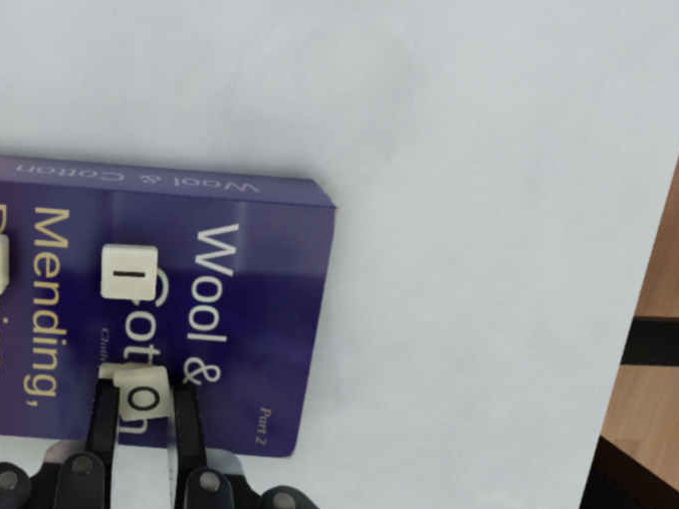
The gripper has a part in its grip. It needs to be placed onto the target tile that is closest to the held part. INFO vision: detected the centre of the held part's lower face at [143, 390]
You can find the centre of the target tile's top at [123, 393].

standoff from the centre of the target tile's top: 1.9 mm
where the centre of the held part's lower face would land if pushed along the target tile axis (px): [143, 386]

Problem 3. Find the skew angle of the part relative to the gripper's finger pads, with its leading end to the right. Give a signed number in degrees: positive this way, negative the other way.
0

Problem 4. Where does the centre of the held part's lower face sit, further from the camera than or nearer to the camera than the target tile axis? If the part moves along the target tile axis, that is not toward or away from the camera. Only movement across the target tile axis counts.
nearer

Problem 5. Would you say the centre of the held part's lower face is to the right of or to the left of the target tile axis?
right

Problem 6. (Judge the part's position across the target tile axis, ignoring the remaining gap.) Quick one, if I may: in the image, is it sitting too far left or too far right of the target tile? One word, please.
right

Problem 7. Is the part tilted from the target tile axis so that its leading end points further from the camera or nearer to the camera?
nearer

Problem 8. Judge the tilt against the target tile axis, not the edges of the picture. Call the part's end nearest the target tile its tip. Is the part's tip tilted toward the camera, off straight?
Yes.

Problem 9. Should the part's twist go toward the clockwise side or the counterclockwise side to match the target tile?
clockwise

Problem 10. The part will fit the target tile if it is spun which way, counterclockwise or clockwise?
clockwise

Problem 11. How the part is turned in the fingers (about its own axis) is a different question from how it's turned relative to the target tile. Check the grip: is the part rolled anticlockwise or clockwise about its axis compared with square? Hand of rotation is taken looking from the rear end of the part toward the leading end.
anticlockwise
